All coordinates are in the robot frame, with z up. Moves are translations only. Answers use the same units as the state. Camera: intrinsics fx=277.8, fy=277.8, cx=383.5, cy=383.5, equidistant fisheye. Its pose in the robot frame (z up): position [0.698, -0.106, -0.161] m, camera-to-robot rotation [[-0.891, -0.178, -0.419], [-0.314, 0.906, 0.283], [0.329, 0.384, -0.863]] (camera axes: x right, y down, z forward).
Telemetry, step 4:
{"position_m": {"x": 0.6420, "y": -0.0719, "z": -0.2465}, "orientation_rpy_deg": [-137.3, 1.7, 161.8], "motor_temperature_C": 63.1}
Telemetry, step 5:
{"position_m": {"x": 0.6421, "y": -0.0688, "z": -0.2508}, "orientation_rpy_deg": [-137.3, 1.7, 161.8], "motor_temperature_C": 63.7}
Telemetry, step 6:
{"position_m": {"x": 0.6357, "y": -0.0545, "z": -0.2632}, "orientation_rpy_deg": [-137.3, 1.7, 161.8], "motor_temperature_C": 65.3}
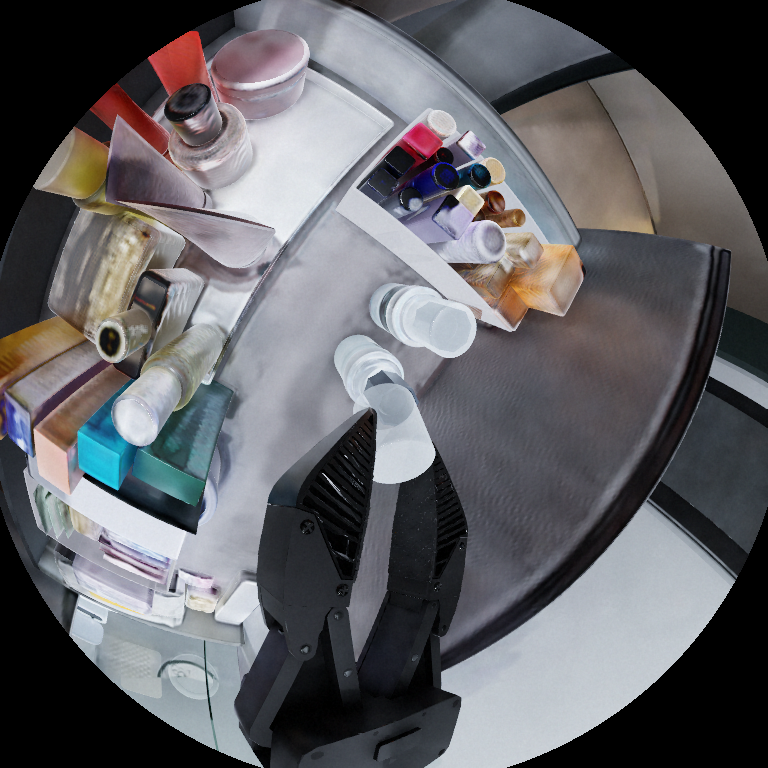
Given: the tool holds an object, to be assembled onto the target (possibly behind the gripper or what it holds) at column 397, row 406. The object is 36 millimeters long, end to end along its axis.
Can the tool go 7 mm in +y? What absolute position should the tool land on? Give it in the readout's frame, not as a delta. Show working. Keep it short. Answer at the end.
Now at {"x": 0.6357, "y": -0.0545, "z": -0.2632}
Move by {"x": 0.0000, "y": 0.0070, "z": 0.0000}
x: 0.6357 + 0.0000 = 0.6357
y: -0.0545 + 0.0070 = -0.0475
z: -0.2632 + 0.0000 = -0.2632
So: {"x": 0.6357, "y": -0.0475, "z": -0.2632}
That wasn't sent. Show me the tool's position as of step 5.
{"x": 0.6421, "y": -0.0688, "z": -0.2508}
